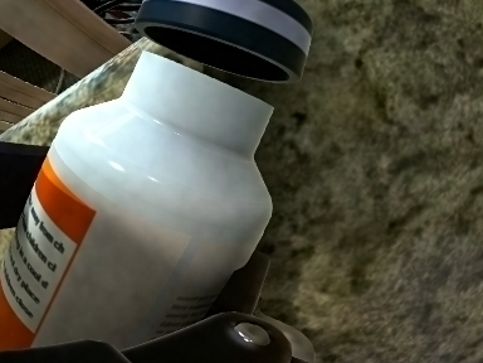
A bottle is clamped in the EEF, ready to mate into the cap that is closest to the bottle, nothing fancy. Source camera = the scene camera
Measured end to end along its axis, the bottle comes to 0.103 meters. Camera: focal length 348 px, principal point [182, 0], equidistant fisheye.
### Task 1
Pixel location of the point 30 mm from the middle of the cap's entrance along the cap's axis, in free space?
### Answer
[170, 180]

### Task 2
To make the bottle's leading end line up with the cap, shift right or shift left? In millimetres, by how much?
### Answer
left, 0.2 mm

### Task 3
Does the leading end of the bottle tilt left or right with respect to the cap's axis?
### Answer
right

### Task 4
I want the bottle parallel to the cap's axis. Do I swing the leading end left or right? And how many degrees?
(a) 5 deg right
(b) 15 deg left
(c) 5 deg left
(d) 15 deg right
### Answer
c

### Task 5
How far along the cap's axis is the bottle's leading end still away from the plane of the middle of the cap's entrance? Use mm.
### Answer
6.0 mm

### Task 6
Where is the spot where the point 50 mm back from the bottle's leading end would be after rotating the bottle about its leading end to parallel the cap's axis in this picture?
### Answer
[132, 276]

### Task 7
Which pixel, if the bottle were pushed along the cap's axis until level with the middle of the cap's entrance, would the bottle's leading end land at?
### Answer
[216, 56]

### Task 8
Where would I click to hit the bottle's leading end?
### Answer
[207, 81]

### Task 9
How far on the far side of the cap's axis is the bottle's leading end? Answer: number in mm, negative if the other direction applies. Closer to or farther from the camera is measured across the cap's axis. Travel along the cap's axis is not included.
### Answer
-1.1

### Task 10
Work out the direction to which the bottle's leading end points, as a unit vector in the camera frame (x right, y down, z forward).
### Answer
[0.41, -0.88, 0.24]

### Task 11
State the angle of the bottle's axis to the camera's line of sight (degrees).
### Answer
87 deg

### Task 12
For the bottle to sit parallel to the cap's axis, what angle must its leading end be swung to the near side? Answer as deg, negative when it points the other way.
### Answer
-2

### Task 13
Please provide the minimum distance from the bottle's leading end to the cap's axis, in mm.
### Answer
1.1 mm
